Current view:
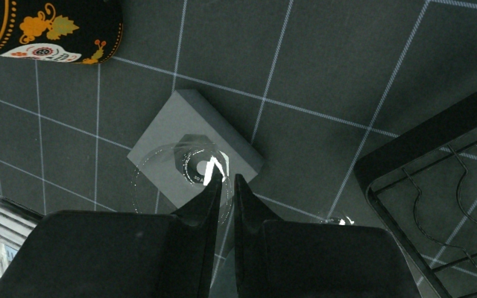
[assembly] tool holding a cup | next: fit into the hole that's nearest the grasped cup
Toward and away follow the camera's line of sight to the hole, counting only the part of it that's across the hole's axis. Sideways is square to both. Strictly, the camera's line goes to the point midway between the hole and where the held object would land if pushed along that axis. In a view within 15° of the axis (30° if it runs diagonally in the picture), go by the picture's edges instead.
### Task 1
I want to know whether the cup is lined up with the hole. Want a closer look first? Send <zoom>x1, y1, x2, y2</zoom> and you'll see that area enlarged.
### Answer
<zoom>110, 70, 270, 230</zoom>
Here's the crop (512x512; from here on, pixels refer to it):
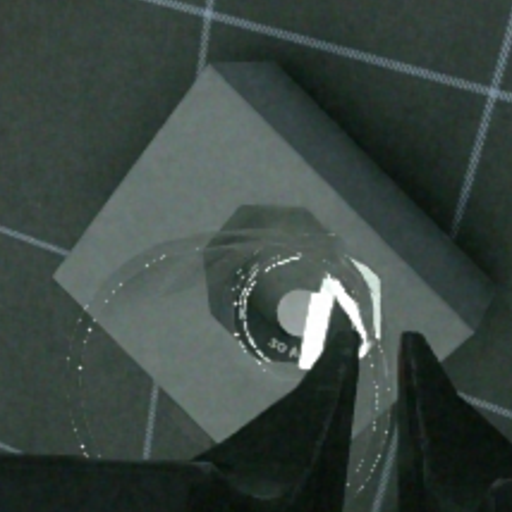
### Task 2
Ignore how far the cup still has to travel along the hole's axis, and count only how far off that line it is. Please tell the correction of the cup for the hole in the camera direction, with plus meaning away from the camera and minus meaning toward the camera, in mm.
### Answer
+10.5 mm
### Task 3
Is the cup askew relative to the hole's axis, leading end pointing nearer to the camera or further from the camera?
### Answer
Further
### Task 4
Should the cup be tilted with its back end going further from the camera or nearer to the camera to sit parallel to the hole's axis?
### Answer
Further
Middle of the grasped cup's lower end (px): [306, 308]
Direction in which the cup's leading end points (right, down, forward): [0.07, -0.16, 0.98]
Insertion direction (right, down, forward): [0.28, -0.27, 0.92]
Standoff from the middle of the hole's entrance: 12.0 mm
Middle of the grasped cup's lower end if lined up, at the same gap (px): [261, 299]
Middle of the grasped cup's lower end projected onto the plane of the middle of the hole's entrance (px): [322, 294]
